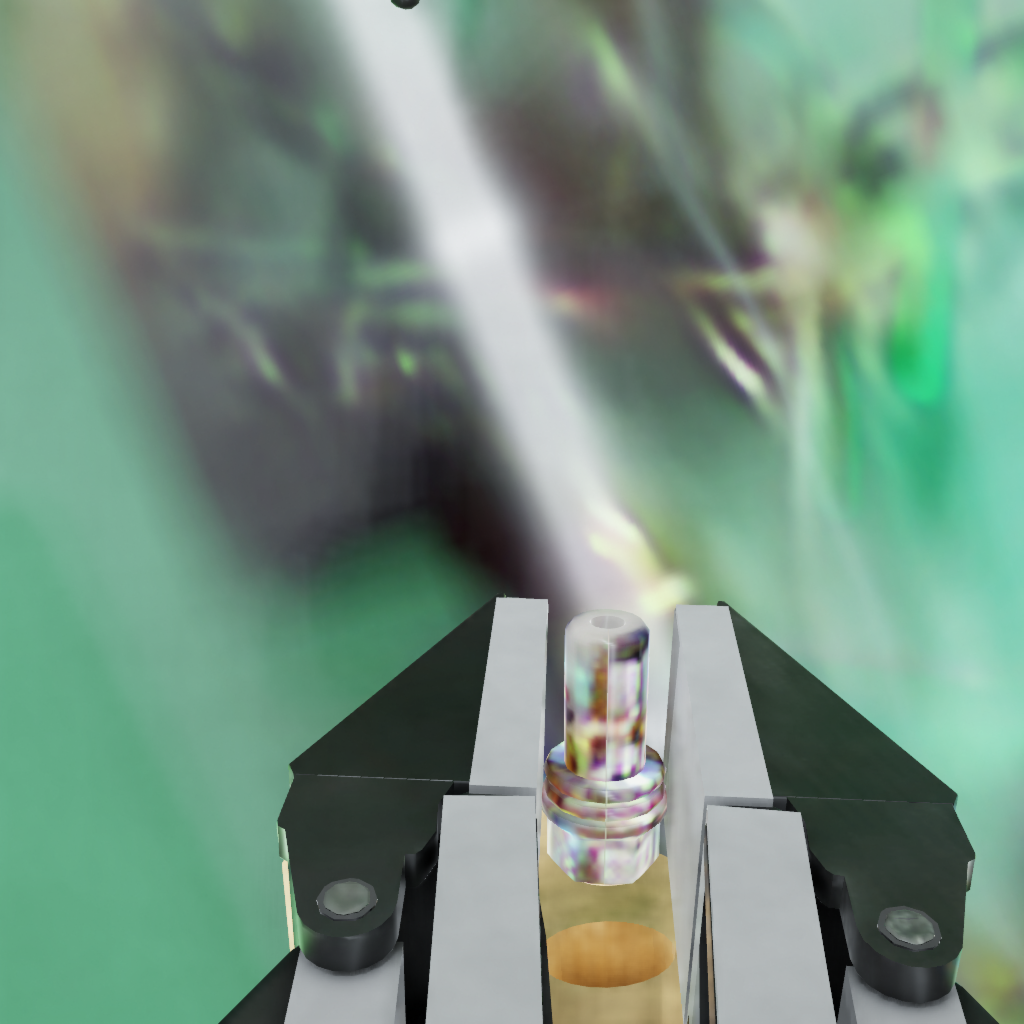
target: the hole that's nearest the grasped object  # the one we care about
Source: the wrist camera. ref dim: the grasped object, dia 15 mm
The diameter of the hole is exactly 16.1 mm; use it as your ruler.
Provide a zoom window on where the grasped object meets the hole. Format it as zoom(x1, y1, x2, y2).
zoom(270, 434, 860, 1024)
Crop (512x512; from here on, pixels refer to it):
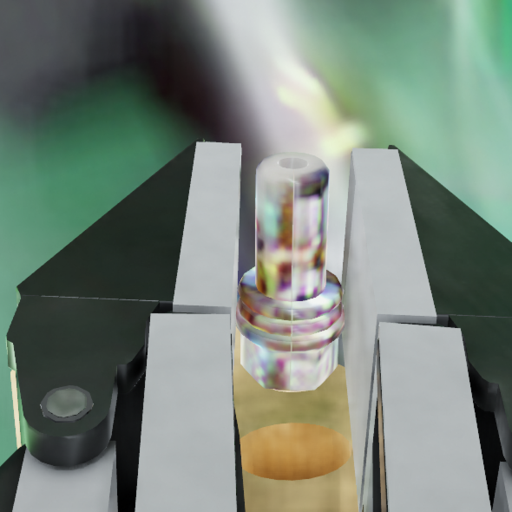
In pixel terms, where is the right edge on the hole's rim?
(351,447)
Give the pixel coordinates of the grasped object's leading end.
(288,369)
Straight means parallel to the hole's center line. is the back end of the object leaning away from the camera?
no
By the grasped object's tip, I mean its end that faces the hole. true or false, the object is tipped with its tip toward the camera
false
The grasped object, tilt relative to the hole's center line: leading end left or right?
Left
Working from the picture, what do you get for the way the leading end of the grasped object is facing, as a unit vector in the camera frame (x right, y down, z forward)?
[0.00, 0.96, 0.29]
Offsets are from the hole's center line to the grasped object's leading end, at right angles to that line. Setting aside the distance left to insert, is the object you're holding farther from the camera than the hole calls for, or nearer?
Farther
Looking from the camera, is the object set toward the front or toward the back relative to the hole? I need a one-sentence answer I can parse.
It is set toward the back.
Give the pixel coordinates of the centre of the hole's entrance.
(291,450)
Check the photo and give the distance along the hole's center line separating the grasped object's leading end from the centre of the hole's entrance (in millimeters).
9.5
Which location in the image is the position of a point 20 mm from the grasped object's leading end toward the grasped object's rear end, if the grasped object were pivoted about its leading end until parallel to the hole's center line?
(280,230)
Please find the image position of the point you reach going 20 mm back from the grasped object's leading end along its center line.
(291,239)
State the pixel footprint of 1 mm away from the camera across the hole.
3.5
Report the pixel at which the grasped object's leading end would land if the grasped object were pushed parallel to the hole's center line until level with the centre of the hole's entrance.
(292,434)
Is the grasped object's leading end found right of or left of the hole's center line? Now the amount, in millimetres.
0.3 mm right
